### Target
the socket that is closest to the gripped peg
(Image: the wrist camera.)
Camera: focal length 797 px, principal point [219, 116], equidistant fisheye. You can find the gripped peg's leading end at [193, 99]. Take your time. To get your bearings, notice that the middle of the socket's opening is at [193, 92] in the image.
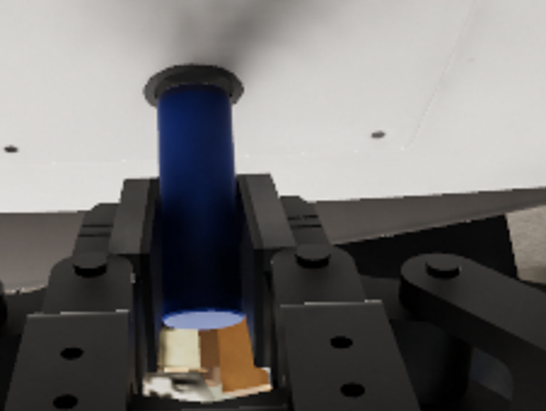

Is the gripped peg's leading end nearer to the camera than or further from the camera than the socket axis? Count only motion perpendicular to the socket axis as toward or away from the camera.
further
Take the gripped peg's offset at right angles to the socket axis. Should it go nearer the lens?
Yes
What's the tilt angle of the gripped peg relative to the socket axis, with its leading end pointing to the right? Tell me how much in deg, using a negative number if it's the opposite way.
+0.1
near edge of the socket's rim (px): [192, 70]
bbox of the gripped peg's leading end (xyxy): [156, 81, 230, 117]
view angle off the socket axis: 58.5°
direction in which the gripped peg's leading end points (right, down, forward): [-0.05, -0.88, 0.47]
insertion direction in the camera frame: [-0.05, -0.87, 0.49]
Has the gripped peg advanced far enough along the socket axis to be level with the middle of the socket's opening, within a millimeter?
yes
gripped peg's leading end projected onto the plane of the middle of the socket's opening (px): [193, 98]
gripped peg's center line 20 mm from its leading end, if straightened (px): [197, 183]
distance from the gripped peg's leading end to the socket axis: 2.6 mm
